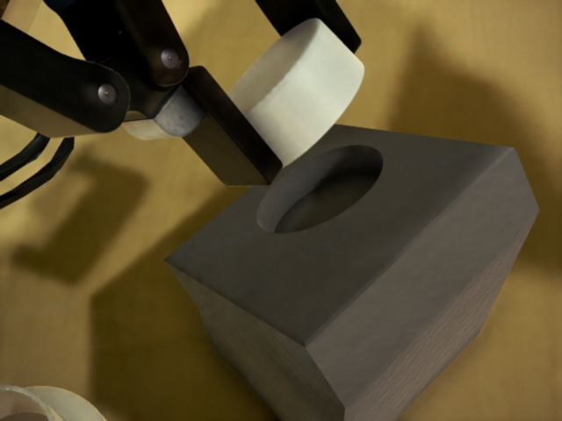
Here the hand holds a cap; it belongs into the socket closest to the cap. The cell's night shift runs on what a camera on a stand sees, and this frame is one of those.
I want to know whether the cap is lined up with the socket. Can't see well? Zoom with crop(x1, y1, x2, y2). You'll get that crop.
crop(140, 20, 480, 360)
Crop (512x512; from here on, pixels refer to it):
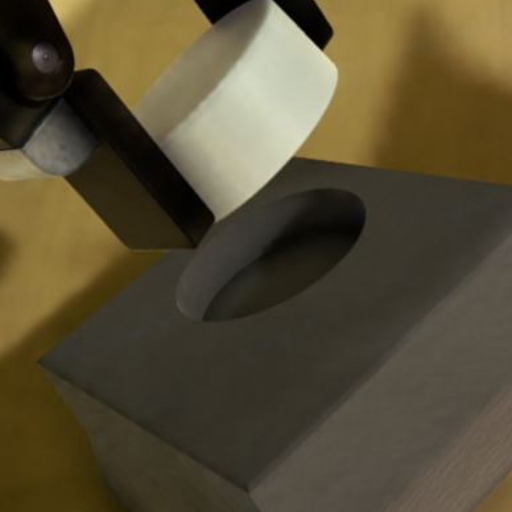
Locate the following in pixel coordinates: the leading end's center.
(251, 147)
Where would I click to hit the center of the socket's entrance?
(268, 251)
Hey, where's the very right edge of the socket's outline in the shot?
(361, 199)
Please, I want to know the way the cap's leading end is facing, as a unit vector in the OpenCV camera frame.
[0.70, 0.63, 0.35]
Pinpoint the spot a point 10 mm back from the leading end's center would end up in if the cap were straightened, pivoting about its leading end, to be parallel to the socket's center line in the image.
(227, 104)
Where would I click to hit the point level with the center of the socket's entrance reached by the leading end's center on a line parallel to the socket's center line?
(310, 256)
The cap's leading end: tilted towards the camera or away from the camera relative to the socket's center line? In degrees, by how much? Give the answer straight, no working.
4° towards
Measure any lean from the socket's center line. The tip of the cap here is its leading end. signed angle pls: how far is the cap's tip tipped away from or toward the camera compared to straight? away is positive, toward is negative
-4°
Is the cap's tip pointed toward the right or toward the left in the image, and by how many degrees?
Toward the right, 16°
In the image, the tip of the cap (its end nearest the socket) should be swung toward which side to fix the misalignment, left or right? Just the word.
left
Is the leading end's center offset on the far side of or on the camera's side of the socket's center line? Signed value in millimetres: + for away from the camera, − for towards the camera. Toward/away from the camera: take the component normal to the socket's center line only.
-11.6
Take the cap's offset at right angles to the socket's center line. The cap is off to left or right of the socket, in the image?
Right
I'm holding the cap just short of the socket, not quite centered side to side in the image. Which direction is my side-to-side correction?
Leftward.
